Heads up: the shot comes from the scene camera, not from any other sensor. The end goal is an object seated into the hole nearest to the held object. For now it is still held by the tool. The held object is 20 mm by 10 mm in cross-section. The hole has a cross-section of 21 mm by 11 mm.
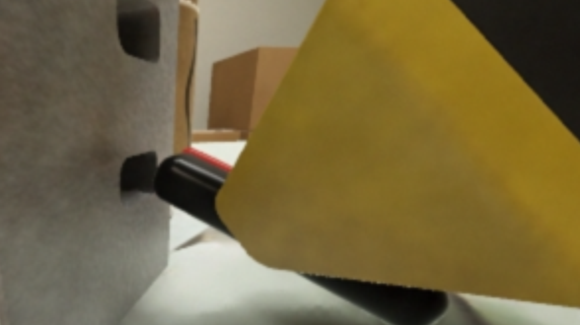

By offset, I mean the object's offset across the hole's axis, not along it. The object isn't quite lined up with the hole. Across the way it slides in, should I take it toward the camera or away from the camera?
toward

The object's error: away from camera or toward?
Away from the camera.

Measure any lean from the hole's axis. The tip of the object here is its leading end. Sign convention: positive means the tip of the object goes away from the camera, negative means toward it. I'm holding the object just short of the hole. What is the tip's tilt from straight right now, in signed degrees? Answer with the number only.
-4.1

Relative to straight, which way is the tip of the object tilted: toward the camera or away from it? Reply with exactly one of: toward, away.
toward

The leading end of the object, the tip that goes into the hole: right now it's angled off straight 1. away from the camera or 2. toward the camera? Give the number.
2

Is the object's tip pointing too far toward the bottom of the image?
No

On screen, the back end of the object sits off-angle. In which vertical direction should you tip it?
Up

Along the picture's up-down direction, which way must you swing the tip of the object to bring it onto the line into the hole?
Downward

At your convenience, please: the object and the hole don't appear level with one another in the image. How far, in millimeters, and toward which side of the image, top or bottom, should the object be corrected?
Toward the bottom, 3 mm
